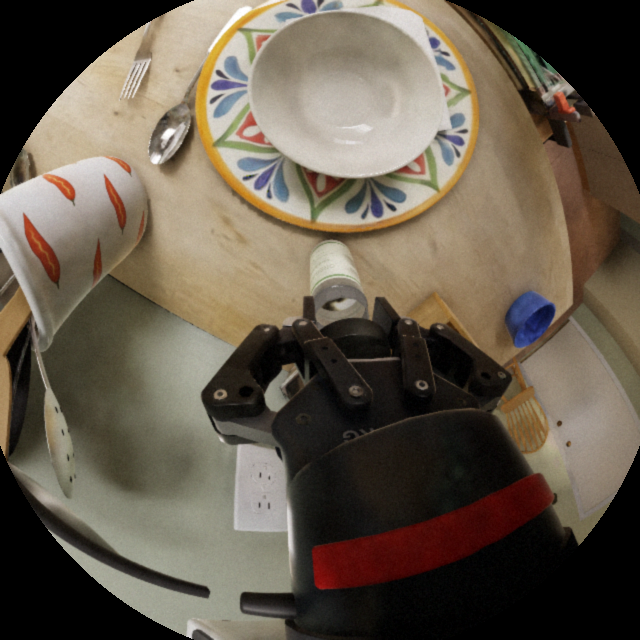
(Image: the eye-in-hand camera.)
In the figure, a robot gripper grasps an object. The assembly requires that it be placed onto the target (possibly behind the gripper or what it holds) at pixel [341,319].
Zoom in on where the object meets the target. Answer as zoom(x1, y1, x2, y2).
zoom(300, 250, 430, 380)
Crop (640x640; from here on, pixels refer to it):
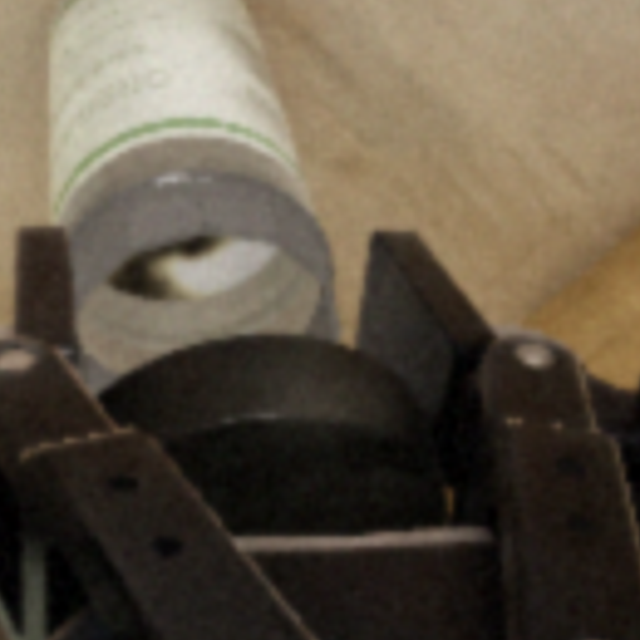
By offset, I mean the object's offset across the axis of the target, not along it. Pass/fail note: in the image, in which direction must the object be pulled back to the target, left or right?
Left
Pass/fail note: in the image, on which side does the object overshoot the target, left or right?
Right
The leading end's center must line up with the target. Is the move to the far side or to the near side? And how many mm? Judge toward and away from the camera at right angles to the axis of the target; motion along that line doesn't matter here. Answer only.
Far side, 4.8 mm
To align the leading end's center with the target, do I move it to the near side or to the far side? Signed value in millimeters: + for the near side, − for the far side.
-4.8
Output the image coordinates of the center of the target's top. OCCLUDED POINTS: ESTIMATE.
(203, 342)
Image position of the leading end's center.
(243, 471)
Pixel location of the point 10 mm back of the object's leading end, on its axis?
(254, 529)
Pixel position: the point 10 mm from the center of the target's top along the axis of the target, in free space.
(211, 386)
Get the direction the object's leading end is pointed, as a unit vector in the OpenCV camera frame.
[-0.06, -0.68, 0.73]
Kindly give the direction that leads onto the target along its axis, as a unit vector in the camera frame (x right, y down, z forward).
[-0.05, -0.66, 0.75]
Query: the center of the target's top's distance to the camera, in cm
18.3 cm
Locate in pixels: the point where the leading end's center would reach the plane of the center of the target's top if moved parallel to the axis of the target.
(213, 317)
